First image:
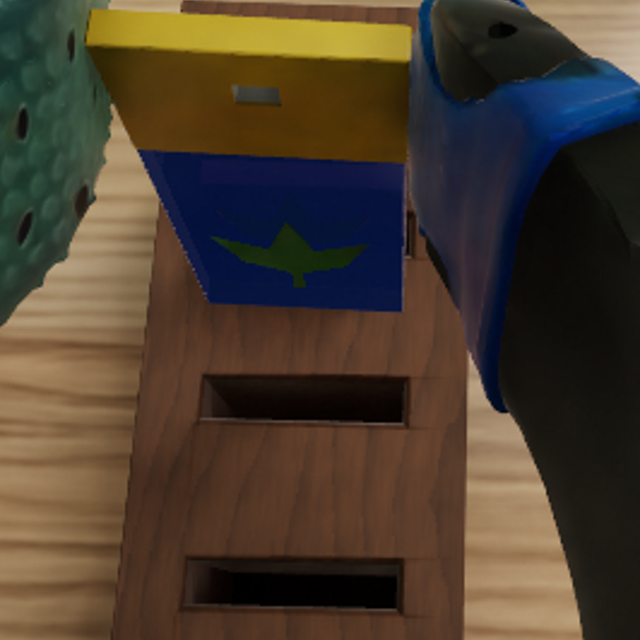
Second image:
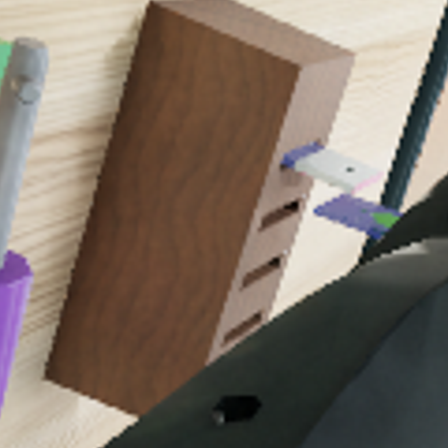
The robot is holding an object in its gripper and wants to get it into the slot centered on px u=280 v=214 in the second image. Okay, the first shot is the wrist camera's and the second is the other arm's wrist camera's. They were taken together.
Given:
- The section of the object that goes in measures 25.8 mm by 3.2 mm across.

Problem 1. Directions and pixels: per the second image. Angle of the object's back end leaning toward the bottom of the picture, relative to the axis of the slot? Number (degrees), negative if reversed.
-2.9

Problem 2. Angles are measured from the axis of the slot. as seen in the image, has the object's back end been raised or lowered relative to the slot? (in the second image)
it's been raised.

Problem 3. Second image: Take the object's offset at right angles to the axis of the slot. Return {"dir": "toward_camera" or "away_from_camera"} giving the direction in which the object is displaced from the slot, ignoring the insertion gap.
{"dir": "toward_camera"}

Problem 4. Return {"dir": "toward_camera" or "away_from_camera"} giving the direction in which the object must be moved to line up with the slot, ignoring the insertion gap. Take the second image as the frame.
{"dir": "away_from_camera"}

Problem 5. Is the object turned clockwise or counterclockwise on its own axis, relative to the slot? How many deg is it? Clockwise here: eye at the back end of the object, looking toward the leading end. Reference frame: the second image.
Clockwise, 1.1 deg
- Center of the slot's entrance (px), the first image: (303, 399)
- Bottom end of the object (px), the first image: (306, 296)
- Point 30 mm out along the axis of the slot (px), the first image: (284, 360)
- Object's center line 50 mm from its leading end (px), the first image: (275, 155)
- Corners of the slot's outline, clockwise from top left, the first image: (201, 373), (408, 379), (406, 426), (196, 420)
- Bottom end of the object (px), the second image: (328, 202)
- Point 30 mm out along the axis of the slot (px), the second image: (357, 247)
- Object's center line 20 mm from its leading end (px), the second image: (381, 221)
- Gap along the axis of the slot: 15 mm
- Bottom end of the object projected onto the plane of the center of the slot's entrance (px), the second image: (290, 186)
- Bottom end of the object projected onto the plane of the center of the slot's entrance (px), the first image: (314, 319)

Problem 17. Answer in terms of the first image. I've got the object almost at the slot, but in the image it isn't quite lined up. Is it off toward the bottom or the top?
top
